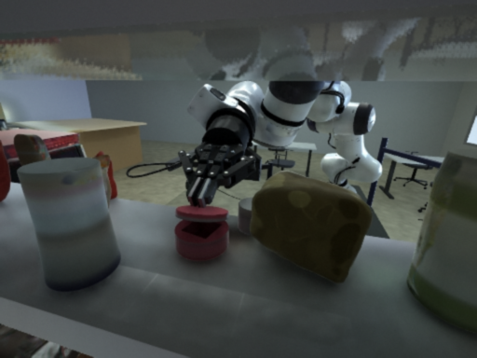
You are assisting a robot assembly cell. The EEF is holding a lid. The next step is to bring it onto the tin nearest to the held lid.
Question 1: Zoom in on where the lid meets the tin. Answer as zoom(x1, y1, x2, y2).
zoom(150, 160, 260, 270)
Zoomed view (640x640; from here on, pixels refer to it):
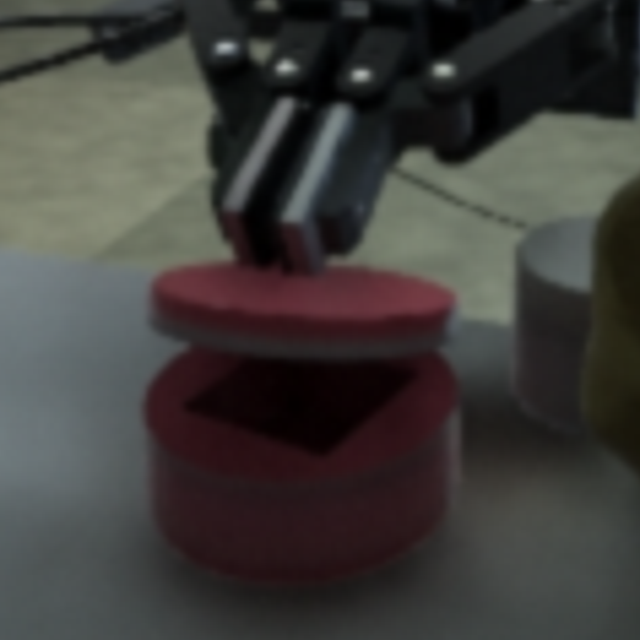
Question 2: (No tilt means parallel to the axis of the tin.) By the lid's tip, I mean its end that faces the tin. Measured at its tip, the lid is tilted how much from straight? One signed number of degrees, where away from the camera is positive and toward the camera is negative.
-17°
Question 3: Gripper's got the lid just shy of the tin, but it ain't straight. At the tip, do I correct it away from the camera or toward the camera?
Away
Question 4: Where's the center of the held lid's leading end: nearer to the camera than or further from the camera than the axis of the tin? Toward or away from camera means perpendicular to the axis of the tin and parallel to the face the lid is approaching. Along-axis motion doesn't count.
Further
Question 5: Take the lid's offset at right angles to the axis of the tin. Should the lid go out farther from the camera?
No
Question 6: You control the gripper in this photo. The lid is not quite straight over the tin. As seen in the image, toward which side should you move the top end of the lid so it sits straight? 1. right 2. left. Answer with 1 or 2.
2
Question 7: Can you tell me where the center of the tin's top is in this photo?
x=303, y=389
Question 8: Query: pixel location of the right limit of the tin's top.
x=458, y=380
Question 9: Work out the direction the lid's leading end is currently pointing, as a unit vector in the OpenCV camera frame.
[-0.08, 1.00, 0.02]
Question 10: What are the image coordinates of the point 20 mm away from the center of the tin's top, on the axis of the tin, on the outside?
x=301, y=304
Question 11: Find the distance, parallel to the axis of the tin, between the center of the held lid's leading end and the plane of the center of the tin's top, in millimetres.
12 mm
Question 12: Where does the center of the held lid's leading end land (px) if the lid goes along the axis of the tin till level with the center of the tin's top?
x=306, y=373
